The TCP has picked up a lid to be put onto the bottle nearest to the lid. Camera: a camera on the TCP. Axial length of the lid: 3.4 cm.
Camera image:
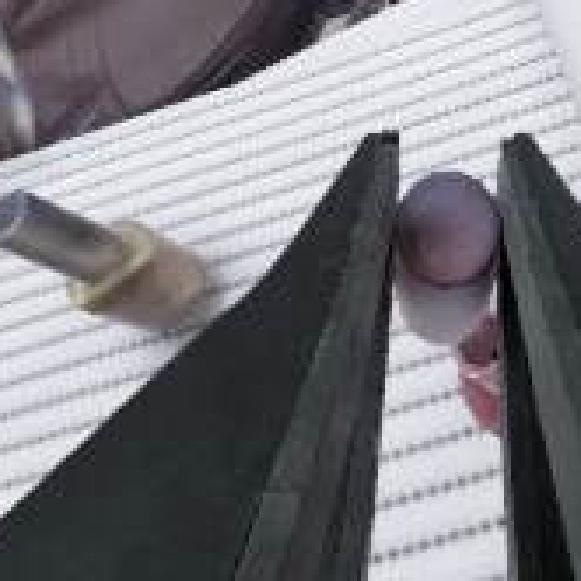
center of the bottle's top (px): [480, 340]
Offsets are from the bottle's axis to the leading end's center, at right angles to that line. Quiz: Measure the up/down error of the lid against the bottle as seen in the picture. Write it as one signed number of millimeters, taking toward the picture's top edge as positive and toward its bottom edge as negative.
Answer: +2.6 mm
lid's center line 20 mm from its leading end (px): [446, 254]
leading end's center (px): [443, 289]
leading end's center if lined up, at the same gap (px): [441, 307]
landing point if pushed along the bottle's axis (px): [481, 324]
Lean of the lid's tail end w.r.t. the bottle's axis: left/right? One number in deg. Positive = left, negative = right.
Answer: -17.3
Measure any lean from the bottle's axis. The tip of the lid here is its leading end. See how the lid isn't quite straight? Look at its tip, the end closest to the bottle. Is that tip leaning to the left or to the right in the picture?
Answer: Left
